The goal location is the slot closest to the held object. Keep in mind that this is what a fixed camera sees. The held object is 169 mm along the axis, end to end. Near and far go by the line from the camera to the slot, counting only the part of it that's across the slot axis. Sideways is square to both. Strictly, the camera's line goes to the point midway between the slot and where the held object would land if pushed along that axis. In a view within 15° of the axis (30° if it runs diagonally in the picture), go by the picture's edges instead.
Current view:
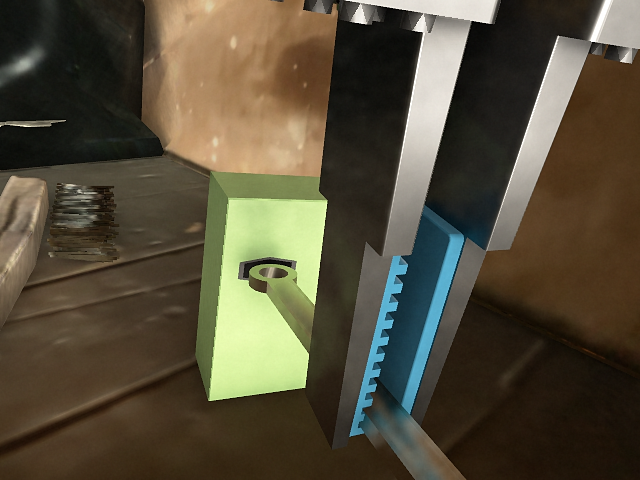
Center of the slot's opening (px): (267, 269)
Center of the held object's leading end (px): (266, 269)
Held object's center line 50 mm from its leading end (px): (318, 336)
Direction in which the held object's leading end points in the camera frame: [-0.38, -0.32, 0.87]
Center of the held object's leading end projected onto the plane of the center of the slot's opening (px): (258, 257)

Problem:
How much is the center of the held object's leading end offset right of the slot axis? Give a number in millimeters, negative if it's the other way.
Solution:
-0.5

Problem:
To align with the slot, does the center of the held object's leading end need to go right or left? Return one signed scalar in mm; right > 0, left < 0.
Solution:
0.5

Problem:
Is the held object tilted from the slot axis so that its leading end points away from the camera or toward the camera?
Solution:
Away

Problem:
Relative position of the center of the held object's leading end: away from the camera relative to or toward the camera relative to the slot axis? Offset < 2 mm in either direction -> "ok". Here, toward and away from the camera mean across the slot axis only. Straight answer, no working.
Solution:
Toward

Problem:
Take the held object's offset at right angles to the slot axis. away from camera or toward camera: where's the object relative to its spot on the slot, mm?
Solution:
toward camera, 7.0 mm
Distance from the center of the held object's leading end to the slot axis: 7.1 mm
